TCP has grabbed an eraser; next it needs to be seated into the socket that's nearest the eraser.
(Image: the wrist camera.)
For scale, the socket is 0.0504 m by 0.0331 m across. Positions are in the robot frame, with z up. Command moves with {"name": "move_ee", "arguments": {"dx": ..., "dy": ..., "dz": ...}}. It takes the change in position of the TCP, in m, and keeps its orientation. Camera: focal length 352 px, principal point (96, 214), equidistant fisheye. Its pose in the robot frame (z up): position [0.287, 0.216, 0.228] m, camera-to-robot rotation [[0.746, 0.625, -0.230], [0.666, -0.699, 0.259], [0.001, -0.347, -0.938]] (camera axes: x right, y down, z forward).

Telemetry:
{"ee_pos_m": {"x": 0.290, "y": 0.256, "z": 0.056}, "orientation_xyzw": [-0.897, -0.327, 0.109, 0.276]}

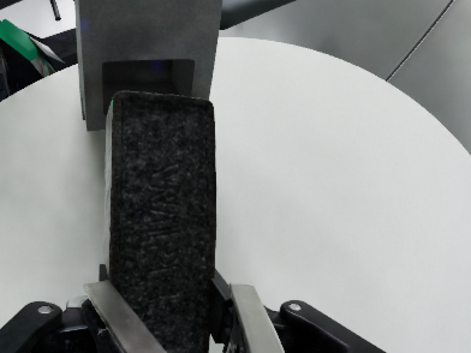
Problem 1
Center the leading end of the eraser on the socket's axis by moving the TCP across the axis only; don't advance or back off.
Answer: {"name": "move_ee", "arguments": {"dx": 0.000, "dy": 0.000, "dz": 0.000}}

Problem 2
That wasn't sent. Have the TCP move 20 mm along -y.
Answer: {"name": "move_ee", "arguments": {"dx": 0.000, "dy": -0.020, "dz": 0.000}}
